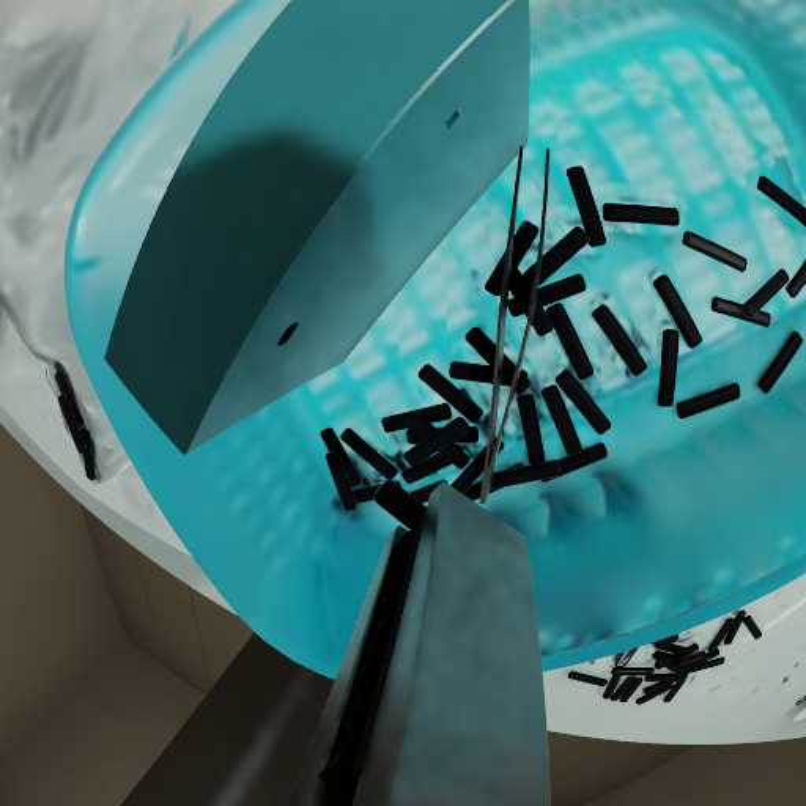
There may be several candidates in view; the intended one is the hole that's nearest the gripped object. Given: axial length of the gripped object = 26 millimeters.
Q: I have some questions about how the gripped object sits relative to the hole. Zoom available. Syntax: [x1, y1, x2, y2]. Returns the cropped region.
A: [110, 260, 420, 570]
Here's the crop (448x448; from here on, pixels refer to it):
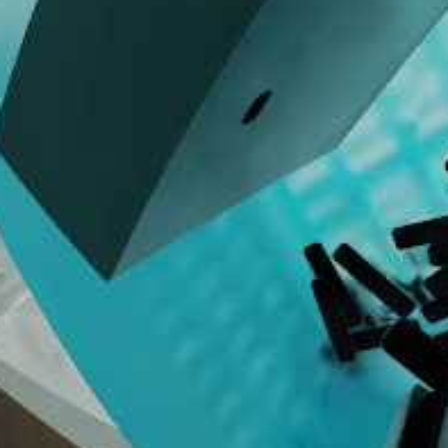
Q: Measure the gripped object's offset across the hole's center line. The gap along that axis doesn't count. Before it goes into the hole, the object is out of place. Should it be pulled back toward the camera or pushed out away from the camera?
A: Pushed out
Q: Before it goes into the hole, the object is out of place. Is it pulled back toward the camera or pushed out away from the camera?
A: Pulled back
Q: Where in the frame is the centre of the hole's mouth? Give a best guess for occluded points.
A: (256, 107)
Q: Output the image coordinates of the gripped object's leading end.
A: (388, 328)
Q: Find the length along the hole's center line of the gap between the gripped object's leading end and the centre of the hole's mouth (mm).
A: 32.9
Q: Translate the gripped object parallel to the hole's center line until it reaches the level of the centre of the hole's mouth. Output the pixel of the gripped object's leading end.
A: (201, 152)
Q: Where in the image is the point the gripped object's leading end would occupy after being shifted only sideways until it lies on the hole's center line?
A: (435, 272)
